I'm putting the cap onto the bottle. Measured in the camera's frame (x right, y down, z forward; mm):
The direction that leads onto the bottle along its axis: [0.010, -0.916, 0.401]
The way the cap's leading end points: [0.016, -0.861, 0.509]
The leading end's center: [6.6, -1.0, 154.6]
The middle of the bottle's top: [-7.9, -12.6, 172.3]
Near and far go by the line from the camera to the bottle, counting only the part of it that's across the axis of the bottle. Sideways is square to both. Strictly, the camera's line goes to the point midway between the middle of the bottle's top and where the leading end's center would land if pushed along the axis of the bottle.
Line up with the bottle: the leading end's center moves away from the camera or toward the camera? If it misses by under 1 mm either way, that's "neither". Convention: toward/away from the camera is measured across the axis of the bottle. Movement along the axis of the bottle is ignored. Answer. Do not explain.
away

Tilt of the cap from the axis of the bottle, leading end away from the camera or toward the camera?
away

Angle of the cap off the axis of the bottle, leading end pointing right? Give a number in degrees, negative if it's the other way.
0.4

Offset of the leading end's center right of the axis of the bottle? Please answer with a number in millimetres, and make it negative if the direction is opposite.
14.6
